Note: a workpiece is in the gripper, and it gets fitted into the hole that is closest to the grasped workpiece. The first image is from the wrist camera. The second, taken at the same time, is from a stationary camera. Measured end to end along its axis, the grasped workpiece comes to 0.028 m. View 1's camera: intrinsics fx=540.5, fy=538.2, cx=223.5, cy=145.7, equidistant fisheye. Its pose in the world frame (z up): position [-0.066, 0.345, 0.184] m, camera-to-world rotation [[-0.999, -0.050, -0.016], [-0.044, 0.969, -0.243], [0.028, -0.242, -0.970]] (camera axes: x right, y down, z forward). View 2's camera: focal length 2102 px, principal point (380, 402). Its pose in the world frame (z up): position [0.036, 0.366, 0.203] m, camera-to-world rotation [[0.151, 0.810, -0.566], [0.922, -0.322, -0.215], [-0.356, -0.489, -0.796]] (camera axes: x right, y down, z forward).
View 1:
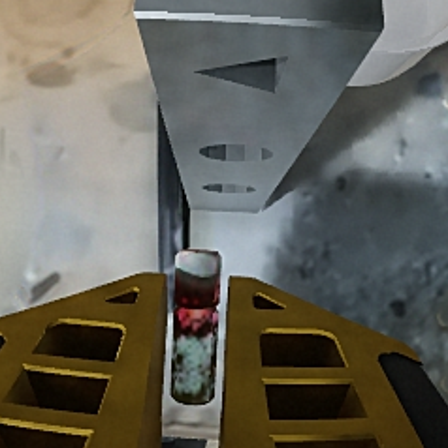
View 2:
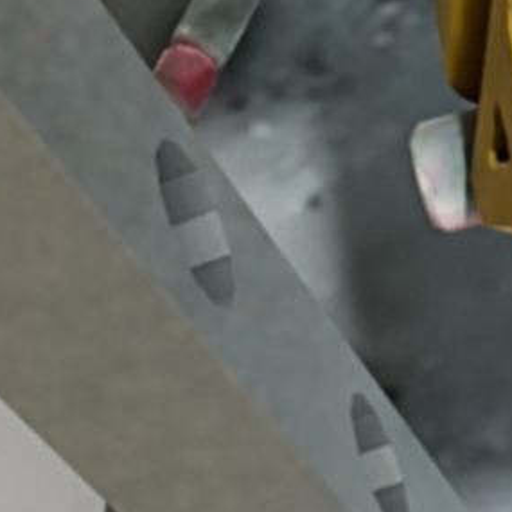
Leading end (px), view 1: (199, 250)
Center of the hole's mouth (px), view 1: (236, 153)
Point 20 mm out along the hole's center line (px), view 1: (231, 259)
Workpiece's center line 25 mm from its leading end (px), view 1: (193, 383)
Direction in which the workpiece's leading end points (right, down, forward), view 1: [0.05, -0.99, 0.12]
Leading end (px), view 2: (421, 181)
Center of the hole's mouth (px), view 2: (196, 223)
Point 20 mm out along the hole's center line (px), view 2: (433, 134)
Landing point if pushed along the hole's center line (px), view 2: (191, 267)
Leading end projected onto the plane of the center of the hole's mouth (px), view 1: (204, 149)
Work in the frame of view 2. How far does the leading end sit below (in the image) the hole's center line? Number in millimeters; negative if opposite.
3
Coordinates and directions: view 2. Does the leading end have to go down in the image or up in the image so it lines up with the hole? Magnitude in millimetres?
Up, 3 mm
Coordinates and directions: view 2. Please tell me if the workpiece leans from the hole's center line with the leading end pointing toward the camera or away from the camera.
Toward
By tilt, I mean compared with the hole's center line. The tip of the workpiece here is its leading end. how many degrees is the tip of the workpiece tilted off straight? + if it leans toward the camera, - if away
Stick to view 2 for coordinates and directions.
+6°
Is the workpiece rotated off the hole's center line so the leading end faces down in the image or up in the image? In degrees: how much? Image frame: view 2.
Up, 5°
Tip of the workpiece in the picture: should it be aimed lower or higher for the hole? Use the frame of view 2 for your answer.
lower
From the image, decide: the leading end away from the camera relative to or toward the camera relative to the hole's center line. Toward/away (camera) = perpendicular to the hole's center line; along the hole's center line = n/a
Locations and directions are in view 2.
Toward
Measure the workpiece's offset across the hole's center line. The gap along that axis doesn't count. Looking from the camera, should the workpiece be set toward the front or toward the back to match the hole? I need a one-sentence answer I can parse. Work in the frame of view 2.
It should be set toward the back.
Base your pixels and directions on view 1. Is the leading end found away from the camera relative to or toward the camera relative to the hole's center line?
Toward
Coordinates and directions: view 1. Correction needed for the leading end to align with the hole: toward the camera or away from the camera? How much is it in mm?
Away, 2 mm
